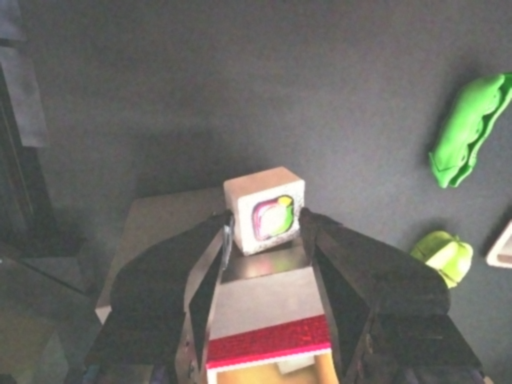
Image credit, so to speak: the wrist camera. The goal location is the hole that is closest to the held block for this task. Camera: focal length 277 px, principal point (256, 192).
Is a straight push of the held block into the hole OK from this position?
Not yet. Turn the held block 14° clockwise, as seen from its rear end. Then push it straight in.
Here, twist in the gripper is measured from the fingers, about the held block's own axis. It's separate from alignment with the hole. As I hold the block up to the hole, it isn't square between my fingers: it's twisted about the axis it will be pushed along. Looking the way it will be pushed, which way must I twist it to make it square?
Clockwise
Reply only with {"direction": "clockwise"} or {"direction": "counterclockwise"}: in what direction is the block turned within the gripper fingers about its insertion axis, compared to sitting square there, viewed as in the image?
{"direction": "counterclockwise"}
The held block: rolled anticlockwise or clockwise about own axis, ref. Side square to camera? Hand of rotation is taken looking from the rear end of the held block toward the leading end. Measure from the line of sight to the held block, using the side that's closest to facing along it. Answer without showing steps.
anticlockwise
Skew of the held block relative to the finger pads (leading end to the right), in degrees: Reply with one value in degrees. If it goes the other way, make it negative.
4
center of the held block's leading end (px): (266, 236)
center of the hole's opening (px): (265, 238)
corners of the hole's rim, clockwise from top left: (230, 232), (291, 221), (304, 245), (235, 258)
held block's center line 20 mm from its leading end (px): (264, 206)
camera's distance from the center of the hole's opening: 16.4 cm
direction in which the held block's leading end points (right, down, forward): [0.05, 0.87, 0.49]
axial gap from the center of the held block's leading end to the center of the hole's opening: 2 mm
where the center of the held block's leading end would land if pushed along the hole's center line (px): (266, 238)
